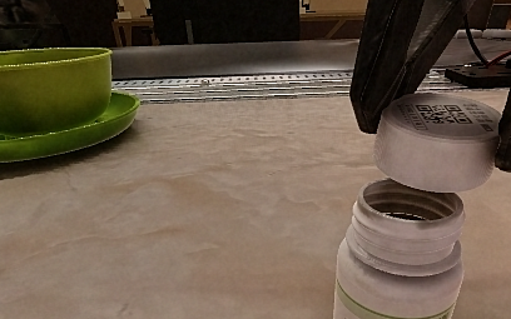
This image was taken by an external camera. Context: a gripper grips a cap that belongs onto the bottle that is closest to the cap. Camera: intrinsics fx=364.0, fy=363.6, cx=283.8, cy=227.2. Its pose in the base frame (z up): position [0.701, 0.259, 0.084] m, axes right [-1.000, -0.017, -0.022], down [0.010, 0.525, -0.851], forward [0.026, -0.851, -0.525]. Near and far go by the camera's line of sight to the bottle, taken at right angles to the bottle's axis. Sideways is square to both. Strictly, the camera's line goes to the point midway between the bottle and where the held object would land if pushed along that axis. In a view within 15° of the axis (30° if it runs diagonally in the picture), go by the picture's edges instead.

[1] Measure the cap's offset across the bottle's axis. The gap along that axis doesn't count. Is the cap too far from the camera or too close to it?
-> Too far from the camera, by 10.7 mm.

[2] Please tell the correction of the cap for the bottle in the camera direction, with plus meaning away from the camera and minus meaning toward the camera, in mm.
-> -10.7 mm

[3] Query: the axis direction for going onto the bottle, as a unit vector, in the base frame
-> [0.00, 0.00, -1.00]
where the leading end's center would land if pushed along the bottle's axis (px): (425, 179)

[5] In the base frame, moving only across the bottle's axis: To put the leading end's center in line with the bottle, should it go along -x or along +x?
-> +x
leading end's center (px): (429, 161)
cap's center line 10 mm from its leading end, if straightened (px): (438, 117)
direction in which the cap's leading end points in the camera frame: [0.01, 0.77, 0.64]
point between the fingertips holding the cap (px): (429, 128)

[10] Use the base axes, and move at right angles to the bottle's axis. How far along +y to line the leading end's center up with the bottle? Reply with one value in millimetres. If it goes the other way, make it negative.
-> 9.1

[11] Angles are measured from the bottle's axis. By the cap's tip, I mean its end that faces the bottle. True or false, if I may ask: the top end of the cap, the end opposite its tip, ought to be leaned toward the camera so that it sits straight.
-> False

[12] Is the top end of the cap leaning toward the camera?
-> Yes
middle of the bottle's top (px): (409, 197)
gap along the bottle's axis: 4.6 mm

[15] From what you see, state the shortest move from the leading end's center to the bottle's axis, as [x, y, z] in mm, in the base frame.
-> [6.4, 9.1, 0.0]
